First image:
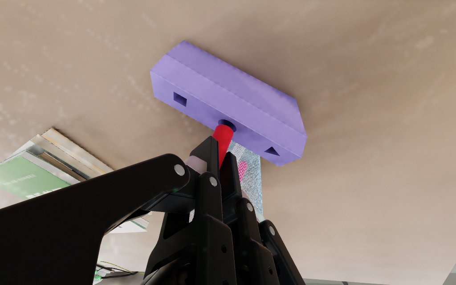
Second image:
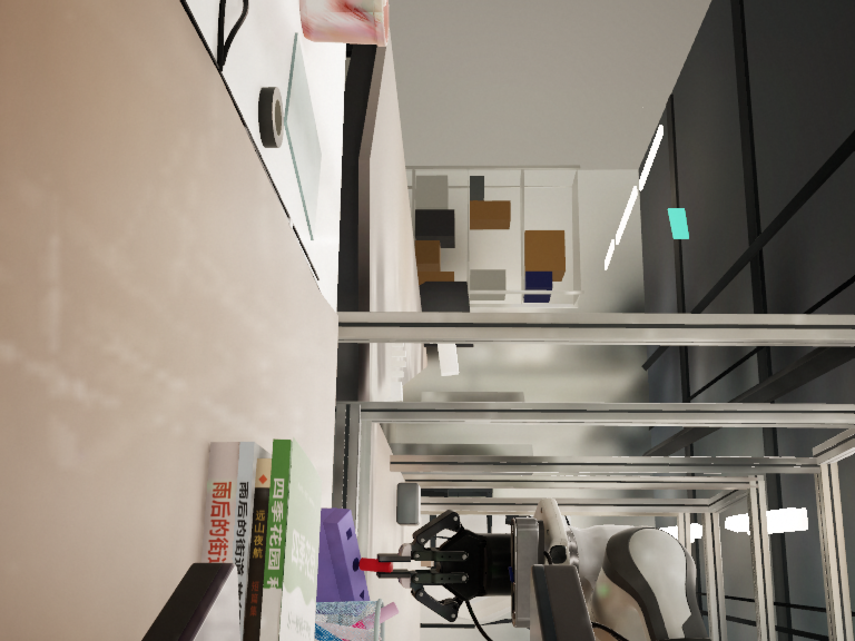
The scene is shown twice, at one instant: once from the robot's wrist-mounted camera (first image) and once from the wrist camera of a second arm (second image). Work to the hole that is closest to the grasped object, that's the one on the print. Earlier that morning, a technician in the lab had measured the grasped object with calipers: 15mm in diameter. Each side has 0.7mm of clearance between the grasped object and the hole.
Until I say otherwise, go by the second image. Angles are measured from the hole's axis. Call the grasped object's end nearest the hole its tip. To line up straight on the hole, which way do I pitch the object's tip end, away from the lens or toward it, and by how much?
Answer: Away from the lens, 7°
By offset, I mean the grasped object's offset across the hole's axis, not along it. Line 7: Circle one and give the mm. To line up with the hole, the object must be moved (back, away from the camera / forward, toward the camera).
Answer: Forward, toward the camera, 1.9 mm
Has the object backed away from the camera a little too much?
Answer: Yes
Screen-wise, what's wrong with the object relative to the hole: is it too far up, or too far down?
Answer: It's too far up on the screen.
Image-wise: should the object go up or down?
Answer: Down
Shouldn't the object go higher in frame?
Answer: No
